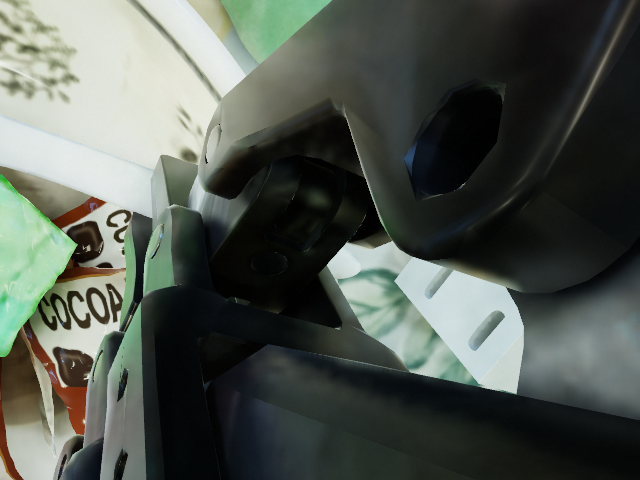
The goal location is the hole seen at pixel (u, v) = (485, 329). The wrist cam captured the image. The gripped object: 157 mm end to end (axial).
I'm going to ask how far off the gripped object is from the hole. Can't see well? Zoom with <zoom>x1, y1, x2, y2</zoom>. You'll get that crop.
<zoom>300, 180, 540, 420</zoom>
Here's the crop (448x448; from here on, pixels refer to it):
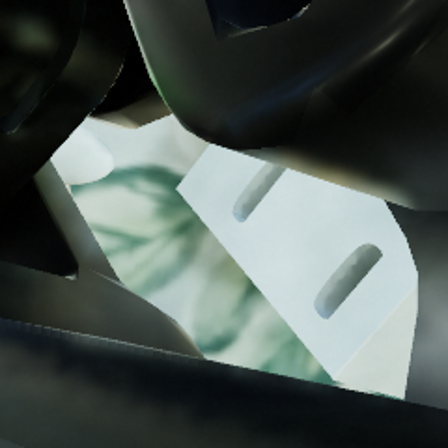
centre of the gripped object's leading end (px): [113, 167]
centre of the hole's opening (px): [345, 278]
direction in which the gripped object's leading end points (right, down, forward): [0.88, 0.32, 0.35]

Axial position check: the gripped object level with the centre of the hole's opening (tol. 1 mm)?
no
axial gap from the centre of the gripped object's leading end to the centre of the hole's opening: 48.4 mm
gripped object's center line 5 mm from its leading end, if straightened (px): [87, 157]
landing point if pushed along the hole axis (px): [311, 246]

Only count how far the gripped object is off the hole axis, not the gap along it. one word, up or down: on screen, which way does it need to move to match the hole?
down

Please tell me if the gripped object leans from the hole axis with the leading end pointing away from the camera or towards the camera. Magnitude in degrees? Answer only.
15 deg towards

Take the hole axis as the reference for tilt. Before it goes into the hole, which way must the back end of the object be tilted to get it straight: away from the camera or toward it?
The back end must be tilted 15° toward the camera.

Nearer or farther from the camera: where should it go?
nearer

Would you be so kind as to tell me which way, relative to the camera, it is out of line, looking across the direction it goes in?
Away from the camera
